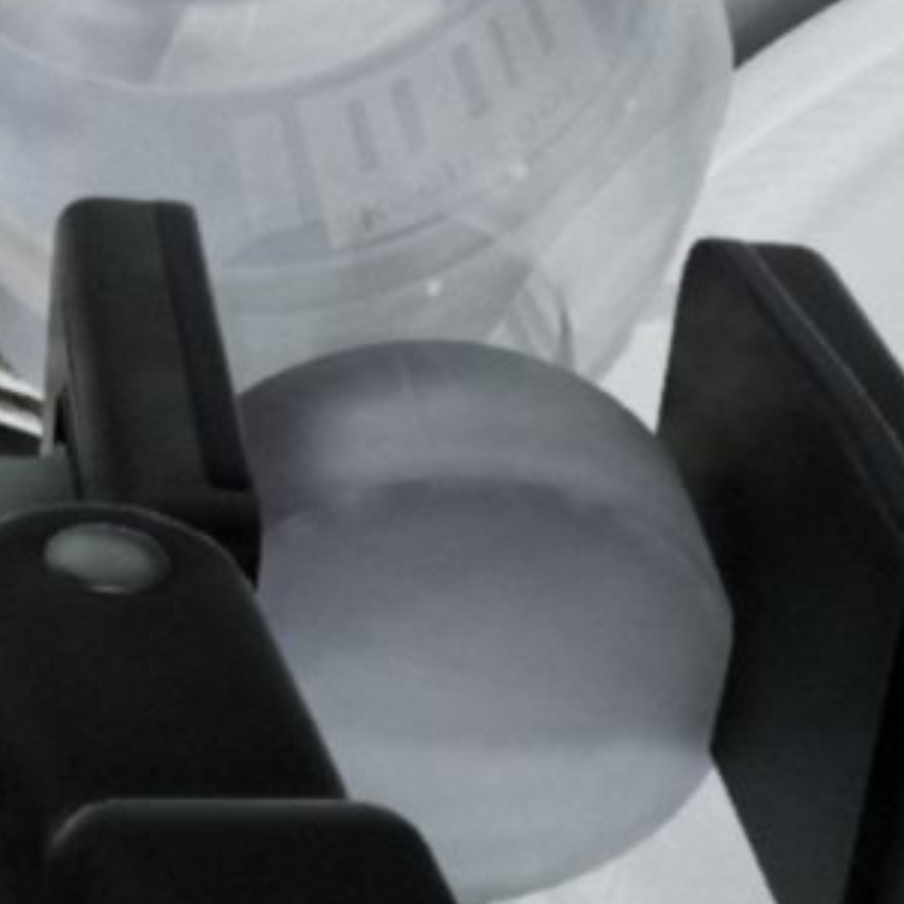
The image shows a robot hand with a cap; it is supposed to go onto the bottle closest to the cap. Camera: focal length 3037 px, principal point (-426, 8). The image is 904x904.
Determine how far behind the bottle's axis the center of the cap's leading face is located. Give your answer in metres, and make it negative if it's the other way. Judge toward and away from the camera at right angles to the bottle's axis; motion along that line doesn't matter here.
-0.005
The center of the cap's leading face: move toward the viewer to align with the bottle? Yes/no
no
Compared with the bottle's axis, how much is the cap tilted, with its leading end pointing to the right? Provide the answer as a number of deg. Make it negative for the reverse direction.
0
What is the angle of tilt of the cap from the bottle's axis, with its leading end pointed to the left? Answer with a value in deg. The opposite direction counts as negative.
0
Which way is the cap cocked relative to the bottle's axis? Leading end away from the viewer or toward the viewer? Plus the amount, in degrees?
0 degrees
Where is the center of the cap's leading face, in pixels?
(406, 553)
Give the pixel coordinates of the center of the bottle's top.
(385, 468)
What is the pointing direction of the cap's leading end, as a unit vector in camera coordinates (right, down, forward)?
[0.08, -0.49, 0.87]
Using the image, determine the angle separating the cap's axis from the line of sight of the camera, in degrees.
40 degrees
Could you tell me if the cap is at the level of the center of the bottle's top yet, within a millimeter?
no
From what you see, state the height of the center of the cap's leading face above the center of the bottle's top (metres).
0.014 m
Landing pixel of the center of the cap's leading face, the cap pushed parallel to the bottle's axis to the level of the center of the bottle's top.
(368, 398)
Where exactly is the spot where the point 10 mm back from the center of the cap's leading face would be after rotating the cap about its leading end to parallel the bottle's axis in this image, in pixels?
(437, 678)
